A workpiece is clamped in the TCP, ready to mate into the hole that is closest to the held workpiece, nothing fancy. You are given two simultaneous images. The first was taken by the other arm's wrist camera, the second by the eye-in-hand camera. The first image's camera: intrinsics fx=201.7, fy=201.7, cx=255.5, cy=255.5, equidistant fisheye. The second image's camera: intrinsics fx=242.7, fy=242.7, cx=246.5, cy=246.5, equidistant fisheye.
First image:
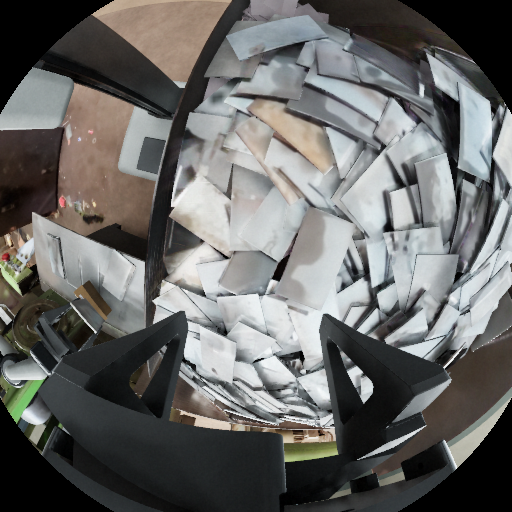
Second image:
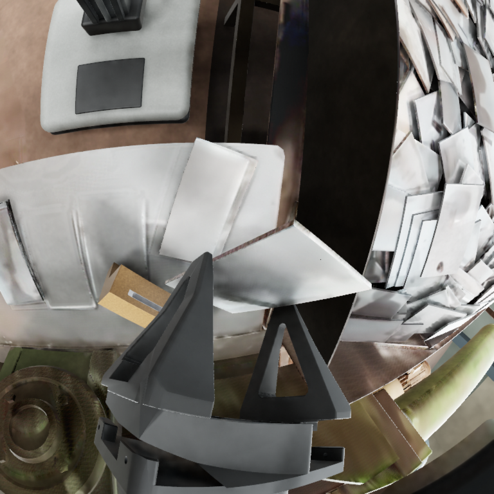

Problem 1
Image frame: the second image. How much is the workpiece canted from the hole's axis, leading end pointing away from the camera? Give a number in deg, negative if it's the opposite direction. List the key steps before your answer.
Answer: If it were straight, the workpiece would be seen about 44° from end-on
It's seen about 29° from end-on
Its rear end leans 44 - 29 = 15° closer to the camera, so its leading end points farther from the camera
So: 15

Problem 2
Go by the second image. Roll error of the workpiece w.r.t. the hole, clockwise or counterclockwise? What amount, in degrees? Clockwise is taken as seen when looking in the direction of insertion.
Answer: Counterclockwise, 3°

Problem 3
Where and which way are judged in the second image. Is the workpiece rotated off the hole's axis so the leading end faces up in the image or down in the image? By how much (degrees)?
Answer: Up, 6°

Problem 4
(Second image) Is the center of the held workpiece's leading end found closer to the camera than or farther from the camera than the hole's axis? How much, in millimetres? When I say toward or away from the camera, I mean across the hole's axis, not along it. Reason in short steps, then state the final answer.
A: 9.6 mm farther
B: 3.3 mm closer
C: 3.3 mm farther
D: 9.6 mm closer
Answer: Leading end at (201, 298), hole at (165, 311)
Gap along the axis ≈ 36.1 mm
Pushed straight in, it lands at (175, 310)
Its miss has a component of 9.2 px farther from the camera
Scale that way ≈ 0.96 px/mm
Offset = 9.2 / 0.96 = 9.6 mm
So: A
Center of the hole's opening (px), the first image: (89, 307)
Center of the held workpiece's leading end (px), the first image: (94, 309)
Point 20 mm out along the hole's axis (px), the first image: (89, 308)
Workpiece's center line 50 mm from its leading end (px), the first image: (90, 312)
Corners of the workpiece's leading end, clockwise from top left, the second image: (166, 280), (233, 310), (232, 313), (165, 284)
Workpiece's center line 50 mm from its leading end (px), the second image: (243, 288)
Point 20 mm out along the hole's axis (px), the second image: (178, 305)
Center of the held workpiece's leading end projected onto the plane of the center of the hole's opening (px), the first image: (93, 309)
